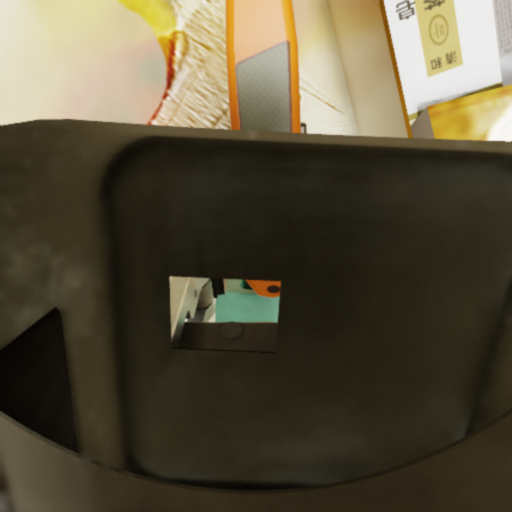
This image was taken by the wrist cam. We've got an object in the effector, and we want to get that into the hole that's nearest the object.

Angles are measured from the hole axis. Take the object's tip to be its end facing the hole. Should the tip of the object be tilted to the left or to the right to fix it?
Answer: The tip should be tilted to the left.
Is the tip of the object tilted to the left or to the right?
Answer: The tip is tilted to the right.
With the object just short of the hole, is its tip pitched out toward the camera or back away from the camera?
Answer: Back away from the camera
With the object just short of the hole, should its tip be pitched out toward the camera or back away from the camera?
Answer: Out toward the camera
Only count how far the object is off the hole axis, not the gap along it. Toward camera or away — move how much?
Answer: 20 mm away from the camera.
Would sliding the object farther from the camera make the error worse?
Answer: No
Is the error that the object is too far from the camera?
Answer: No
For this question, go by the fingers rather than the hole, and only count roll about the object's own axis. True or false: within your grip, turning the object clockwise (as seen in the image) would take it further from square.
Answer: True
